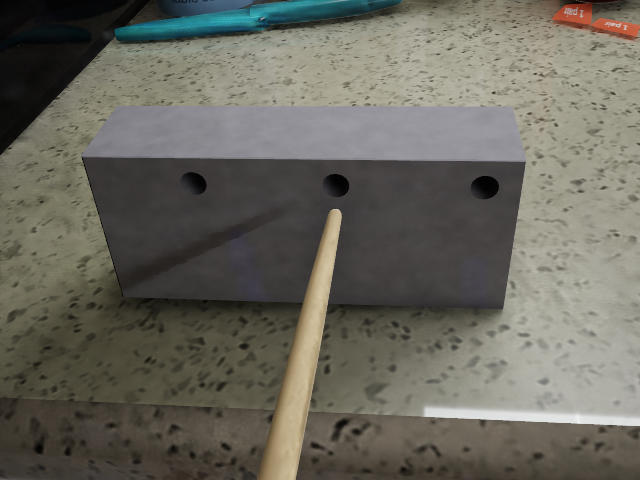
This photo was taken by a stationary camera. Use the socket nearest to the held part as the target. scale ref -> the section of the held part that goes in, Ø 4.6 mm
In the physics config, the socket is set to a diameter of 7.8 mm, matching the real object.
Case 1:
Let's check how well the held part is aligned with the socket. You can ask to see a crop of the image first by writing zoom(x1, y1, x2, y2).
zoom(260, 150, 420, 310)
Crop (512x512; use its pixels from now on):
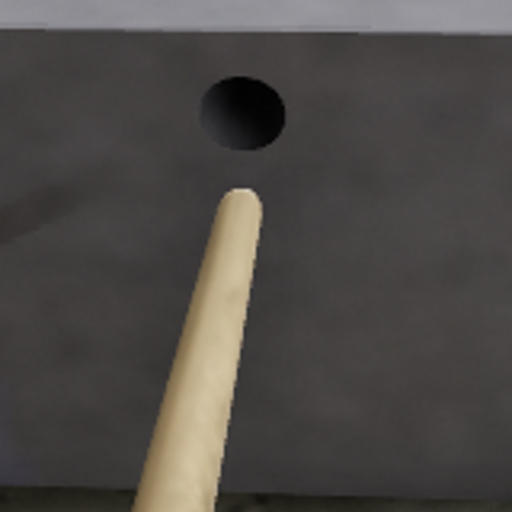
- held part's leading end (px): (242, 197)
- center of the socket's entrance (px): (242, 114)
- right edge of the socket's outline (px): (286, 120)
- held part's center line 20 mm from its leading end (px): (213, 331)
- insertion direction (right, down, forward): [0.10, -0.61, 0.79]
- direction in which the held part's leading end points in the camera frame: [0.13, -0.54, 0.83]
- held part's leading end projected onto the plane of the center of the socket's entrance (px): (256, 97)
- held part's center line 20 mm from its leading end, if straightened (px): (221, 348)
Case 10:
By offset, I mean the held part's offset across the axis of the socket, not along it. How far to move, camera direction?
2.0 mm away from the camera.
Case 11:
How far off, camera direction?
2.0 mm too close to the camera.
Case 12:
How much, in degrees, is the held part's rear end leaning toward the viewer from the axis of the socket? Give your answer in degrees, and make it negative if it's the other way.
+4
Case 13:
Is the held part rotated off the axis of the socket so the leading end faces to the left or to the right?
right
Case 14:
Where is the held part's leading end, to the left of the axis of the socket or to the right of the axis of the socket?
right
